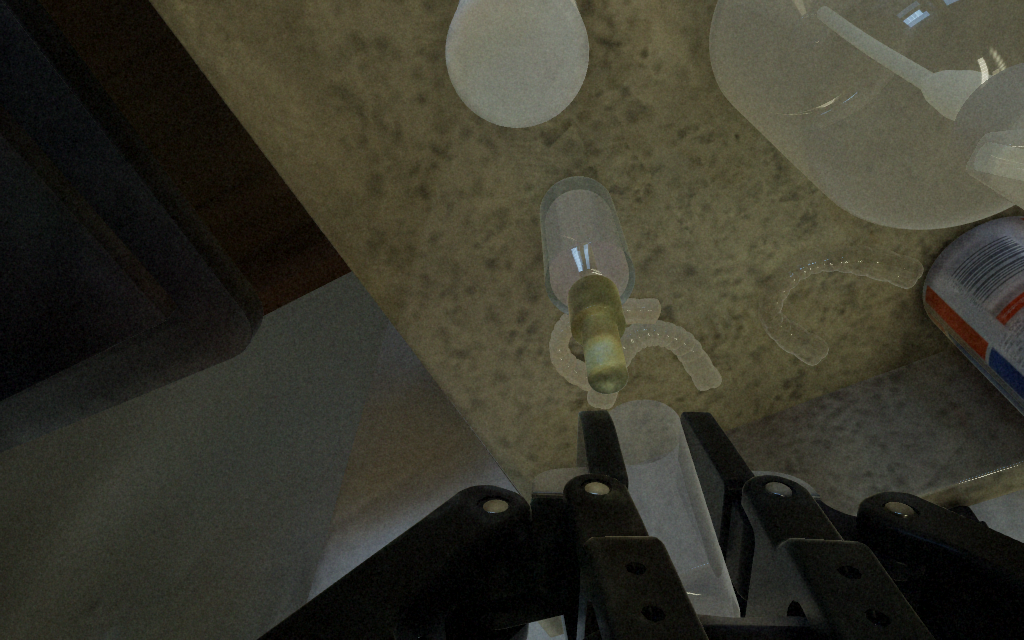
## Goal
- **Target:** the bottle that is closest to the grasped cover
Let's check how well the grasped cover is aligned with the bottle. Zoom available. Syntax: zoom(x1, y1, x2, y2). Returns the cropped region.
zoom(440, 220, 820, 600)
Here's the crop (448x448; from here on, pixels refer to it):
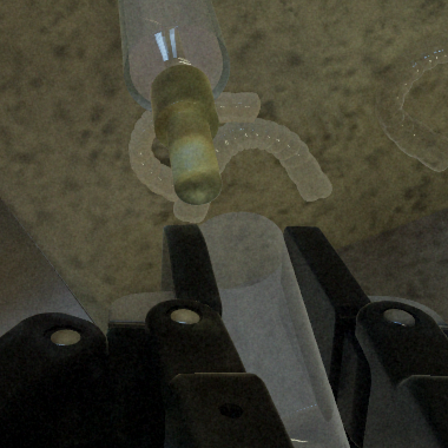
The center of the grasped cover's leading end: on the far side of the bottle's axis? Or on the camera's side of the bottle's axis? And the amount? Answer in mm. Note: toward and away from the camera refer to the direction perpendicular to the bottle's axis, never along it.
camera's side, 6.0 mm
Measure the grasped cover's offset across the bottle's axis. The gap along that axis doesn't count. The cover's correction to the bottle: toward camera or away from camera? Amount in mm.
Away from camera, 6.0 mm.
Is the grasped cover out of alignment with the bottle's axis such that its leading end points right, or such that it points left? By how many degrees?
left, 0.7°
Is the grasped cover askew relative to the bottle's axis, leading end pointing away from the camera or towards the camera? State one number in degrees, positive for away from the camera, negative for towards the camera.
2.0
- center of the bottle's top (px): [198, 188]
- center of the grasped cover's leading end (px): [235, 251]
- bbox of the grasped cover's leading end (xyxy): [185, 211, 285, 288]
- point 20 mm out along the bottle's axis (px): [208, 241]
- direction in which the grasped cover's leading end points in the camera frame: [0.01, -0.50, 0.87]
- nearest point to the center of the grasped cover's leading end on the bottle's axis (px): [214, 276]
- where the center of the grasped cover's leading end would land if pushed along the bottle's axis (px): [216, 165]
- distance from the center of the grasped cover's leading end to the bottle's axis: 8.0 mm
